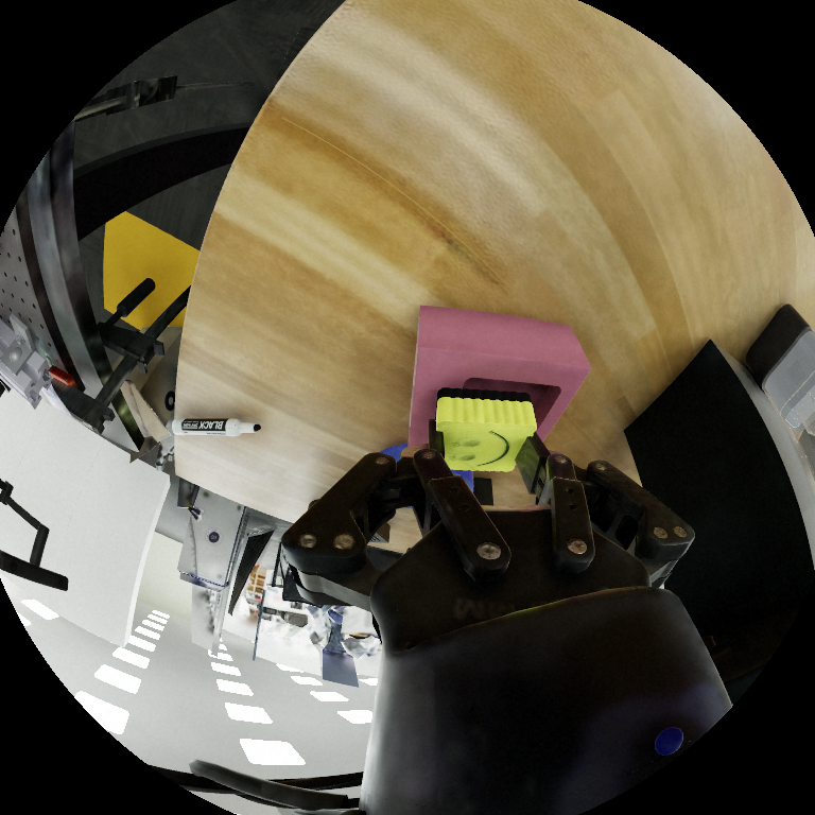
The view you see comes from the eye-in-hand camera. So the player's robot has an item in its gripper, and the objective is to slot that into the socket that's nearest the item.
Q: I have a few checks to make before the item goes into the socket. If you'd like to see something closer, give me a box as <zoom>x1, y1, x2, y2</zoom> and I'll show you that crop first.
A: <zoom>320, 270, 610, 560</zoom>
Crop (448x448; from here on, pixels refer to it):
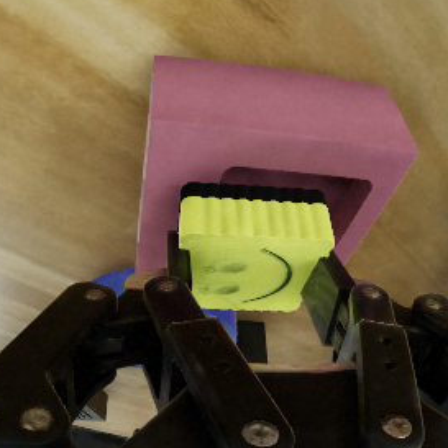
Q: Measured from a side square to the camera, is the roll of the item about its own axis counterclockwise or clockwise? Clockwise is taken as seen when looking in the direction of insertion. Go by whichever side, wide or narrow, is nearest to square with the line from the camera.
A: Clockwise
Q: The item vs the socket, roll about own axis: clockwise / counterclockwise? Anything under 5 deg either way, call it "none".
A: none
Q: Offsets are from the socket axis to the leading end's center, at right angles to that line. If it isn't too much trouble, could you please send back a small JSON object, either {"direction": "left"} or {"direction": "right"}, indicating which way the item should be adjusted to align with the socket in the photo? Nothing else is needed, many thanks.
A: {"direction": "right"}
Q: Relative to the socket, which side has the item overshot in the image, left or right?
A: Left
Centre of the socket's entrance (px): (281, 223)
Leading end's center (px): (244, 229)
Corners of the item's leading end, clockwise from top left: (181, 180), (327, 188), (291, 267), (173, 262)
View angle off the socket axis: 53.4 deg
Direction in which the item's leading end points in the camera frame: [0.08, -0.78, 0.62]
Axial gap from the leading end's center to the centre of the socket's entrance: 1 mm
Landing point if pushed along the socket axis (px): (243, 226)
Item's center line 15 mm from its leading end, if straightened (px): (247, 262)
